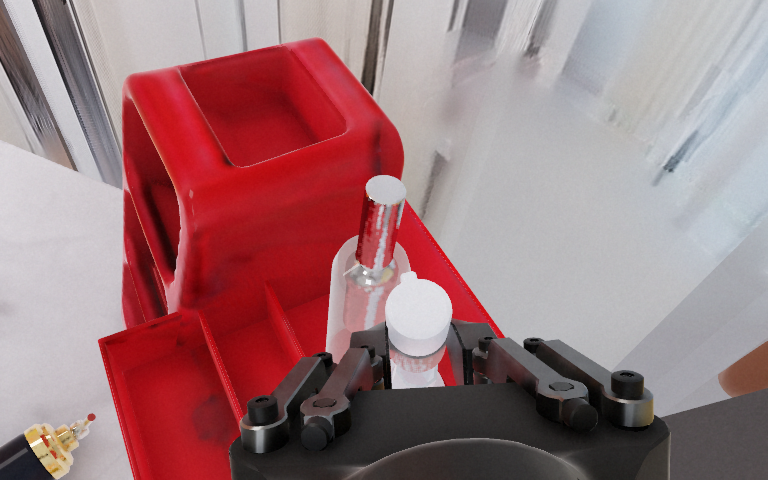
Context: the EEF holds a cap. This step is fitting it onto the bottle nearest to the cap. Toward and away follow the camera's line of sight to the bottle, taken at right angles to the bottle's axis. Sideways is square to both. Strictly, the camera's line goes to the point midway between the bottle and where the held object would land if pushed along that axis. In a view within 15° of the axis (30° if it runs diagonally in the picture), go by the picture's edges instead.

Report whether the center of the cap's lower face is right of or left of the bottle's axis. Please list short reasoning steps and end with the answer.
Bottom at (416, 344), bottle at (417, 368)
Gap along the axis ≈ 21.2 mm
Pushed straight on, it lands at (408, 366)
Its miss has a component of 8.7 px left
Scale that way ≈ 2.2 px/mm
Offset = 8.7 / 2.2 = 4.0 mm
Answer: left
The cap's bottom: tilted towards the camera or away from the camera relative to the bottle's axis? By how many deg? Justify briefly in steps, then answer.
Bottom at (416, 344)
30 mm back along its center line: (417, 321)
If it were straight, that would be at (428, 307)
The difference has a component of 15.3 px towards the camera
At about 2.22 px/mm, that's 15.3 / 2.22 = 6.9 mm
Its top leans asin(6.9 / 30) = 13° that way, so its bottom points away from the camera
Answer: away, 13°
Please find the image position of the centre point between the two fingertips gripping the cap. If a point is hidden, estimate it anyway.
(415, 326)
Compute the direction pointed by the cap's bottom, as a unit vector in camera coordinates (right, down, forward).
[0.03, 0.46, 0.89]
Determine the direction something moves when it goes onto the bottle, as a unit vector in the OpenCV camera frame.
[-0.12, 0.62, 0.78]
